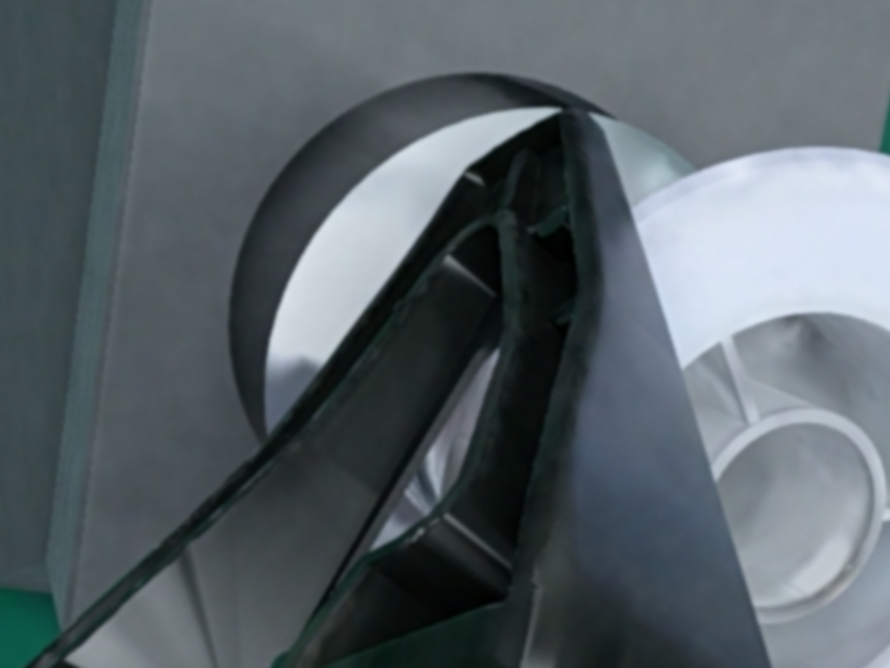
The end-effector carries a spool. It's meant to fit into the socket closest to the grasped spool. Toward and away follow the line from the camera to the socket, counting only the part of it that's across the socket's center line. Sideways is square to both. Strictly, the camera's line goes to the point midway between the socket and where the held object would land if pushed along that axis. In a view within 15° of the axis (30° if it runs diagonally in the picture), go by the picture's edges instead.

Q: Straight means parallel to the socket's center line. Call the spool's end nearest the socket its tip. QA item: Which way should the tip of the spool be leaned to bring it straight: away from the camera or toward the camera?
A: The tip should be leaned 7° away from the camera.
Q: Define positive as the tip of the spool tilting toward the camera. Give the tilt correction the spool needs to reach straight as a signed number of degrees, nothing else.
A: -7
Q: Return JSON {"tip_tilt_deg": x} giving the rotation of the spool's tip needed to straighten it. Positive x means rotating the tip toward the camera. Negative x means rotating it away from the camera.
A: {"tip_tilt_deg": -7}
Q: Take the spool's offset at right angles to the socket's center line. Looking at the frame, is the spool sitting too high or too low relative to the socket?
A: Too low
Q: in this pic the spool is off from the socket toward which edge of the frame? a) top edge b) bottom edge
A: b
